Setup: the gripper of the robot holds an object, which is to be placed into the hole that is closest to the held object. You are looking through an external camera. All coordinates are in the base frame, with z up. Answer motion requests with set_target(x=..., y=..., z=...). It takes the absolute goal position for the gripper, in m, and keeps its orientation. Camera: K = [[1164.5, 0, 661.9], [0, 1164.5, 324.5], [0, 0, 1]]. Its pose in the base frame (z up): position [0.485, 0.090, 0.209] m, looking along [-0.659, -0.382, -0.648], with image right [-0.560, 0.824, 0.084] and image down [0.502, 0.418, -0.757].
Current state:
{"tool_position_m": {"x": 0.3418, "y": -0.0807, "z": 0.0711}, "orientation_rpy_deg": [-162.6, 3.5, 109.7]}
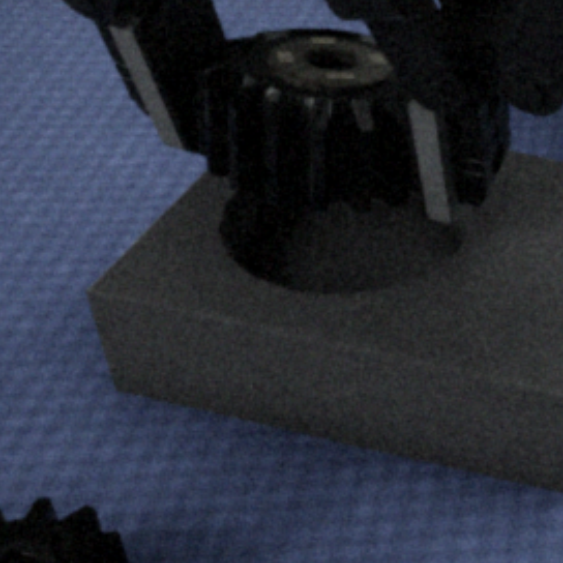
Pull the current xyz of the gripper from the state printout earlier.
{"x": 0.3418, "y": -0.0807, "z": 0.0711}
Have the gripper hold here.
set_target(x=0.3418, y=-0.0807, z=0.0711)
